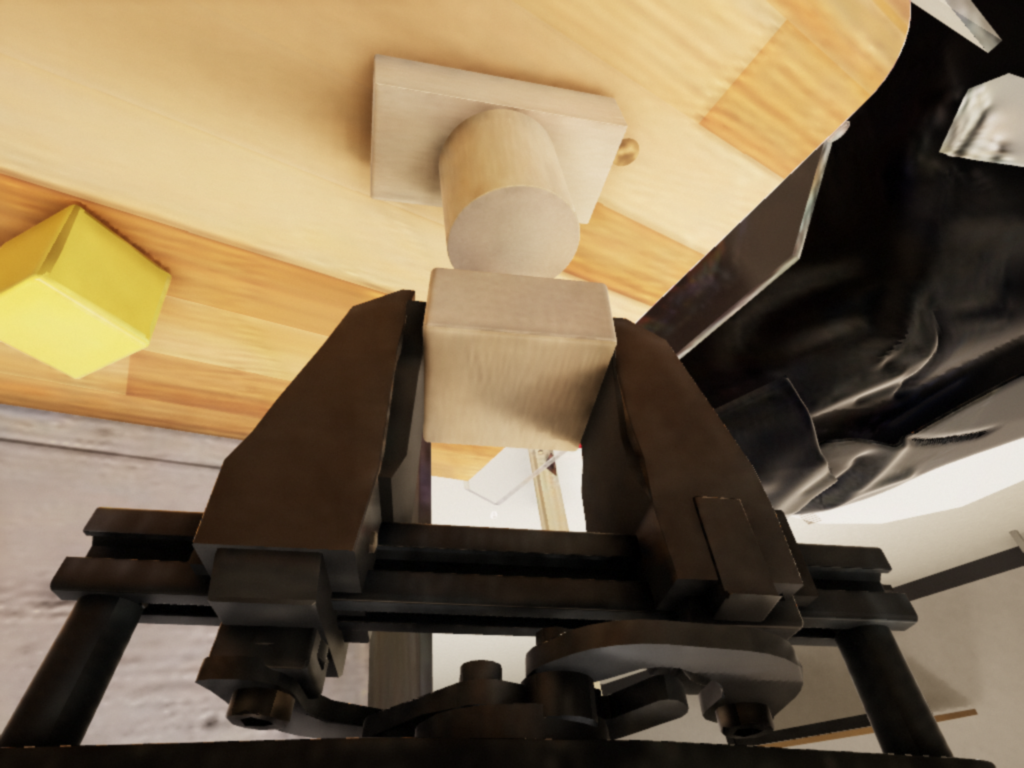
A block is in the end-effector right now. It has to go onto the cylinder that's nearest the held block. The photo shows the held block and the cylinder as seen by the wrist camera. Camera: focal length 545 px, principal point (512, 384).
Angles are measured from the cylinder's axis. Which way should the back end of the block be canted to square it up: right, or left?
It should be canted right.
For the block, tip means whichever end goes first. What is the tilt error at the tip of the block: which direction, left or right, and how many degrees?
Right, 7°
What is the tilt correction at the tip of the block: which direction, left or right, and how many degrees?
Left, 7°
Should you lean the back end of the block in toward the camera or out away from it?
away
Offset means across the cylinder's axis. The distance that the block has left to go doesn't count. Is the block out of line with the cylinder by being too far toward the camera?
Yes
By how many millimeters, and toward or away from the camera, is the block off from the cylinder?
1 mm toward the camera.
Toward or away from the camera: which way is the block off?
Toward the camera
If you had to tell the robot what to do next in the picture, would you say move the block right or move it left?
I'd say move it right.
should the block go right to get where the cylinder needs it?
yes
